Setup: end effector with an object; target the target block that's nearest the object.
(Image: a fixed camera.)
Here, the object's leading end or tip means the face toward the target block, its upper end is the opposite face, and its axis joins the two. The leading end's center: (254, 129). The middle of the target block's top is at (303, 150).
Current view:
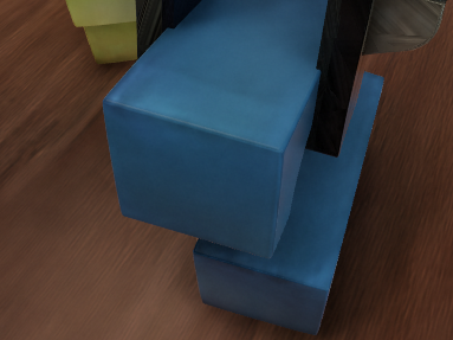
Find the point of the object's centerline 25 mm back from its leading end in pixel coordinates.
(260, 39)

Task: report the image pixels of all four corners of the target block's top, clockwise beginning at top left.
(283, 48), (386, 75), (330, 292), (188, 253)

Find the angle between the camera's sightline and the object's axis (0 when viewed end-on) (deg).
45°

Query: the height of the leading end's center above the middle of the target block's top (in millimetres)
5.1 mm

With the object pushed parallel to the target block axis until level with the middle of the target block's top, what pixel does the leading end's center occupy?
(254, 143)

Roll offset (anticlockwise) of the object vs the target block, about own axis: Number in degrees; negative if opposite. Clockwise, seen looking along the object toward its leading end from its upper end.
-1

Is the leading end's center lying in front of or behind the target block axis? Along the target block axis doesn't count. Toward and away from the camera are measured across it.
Behind

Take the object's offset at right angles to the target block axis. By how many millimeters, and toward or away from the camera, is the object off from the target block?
1.6 mm away from the camera.

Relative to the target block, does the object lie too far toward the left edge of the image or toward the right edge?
It lies too far toward the left edge.

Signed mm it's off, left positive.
11.2 mm

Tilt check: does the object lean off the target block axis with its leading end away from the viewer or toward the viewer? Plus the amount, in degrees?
Toward, 9°

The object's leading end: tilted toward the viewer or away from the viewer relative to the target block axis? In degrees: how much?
Toward, 9°

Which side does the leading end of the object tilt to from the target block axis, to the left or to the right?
Left

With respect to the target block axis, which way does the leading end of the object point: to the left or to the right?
Left

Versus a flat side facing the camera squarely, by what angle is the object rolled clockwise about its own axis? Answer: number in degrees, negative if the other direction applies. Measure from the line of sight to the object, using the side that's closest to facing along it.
+18

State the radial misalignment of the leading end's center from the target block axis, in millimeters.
11.3 mm
